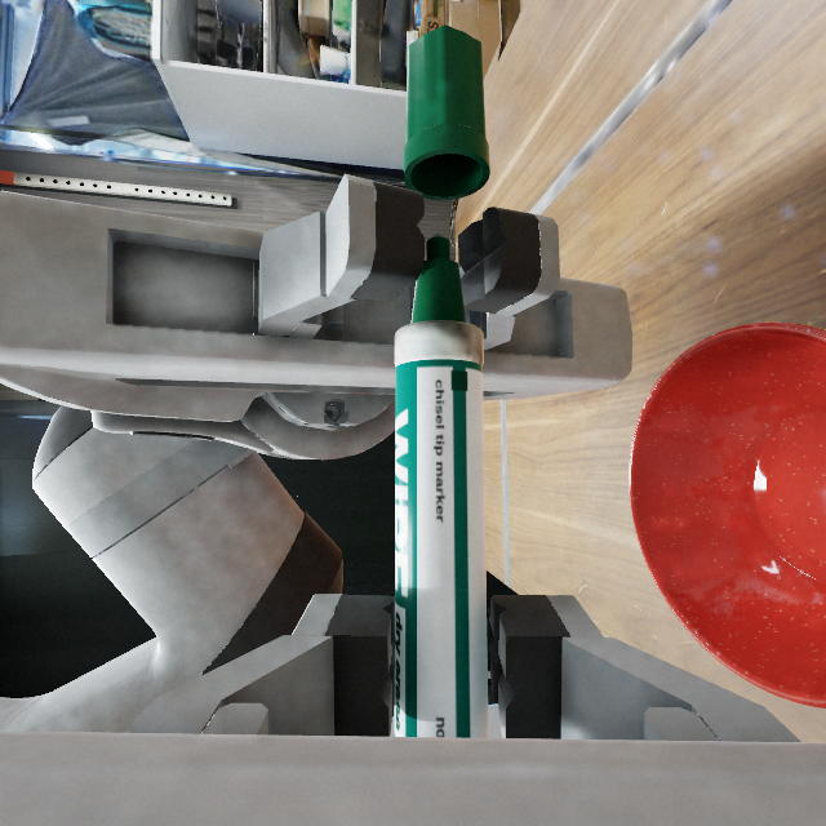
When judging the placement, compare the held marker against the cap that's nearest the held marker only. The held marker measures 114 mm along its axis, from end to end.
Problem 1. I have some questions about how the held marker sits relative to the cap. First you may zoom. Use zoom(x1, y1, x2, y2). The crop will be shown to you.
zoom(280, 40, 650, 410)
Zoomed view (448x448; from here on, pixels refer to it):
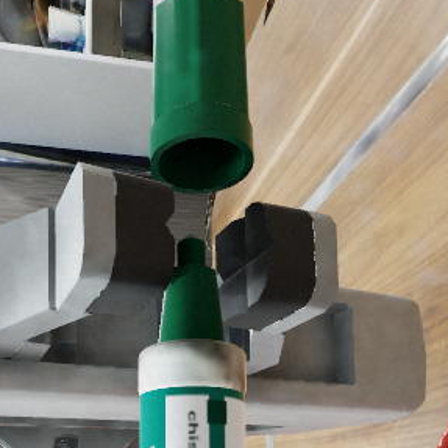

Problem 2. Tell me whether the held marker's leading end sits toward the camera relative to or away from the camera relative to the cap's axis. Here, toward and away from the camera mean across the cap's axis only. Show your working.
Leading end at (191, 233), cap at (201, 165)
Gap along the axis ≈ 13.4 mm
Pushed straight in, it lands at (189, 154)
Its miss has a component of 11.8 px toward the camera
Scale that way ≈ 3.6 px/mm
Offset = 11.8 / 3.6 = 3.3 mm
So: toward

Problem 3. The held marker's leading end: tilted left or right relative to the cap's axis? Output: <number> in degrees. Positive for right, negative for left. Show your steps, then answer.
Leading end at (191, 233)
30 mm back along its center line: (192, 416)
If it were straight, that would be at (194, 416)
The difference has a component of 2.6 px left
At about 6.4 px/mm, that's 2.6 / 6.4 = 0.4 mm
Its tail end leans asin(0.4 / 30) = 1° that way, so its leading end points right
So: 1

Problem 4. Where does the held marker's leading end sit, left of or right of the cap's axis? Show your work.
Leading end at (191, 233), cap at (201, 165)
Gap along the axis ≈ 13.4 mm
Pushed straight in, it lands at (189, 154)
Its miss has a component of 11.6 px left
Scale that way ≈ 6.01 px/mm
Offset = 11.6 / 6.01 = 1.9 mm
So: left

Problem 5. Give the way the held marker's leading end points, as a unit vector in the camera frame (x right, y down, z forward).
[0.00, -0.99, 0.10]

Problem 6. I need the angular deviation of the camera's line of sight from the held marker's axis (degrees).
63°

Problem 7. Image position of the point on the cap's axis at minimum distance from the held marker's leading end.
(203, 241)
